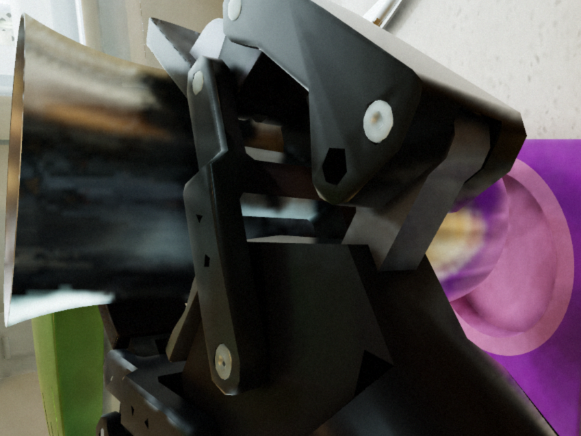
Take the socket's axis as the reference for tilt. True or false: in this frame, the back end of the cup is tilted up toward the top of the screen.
True
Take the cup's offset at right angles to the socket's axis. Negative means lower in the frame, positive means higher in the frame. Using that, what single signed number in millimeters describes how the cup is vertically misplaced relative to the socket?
+19.9 mm
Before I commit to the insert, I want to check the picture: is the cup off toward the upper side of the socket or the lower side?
It's off toward the upper side in the picture.
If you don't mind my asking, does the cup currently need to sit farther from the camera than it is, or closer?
closer
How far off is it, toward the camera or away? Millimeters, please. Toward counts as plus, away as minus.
-1.3 mm
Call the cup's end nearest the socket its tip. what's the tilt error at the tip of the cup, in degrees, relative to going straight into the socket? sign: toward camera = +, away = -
-8°
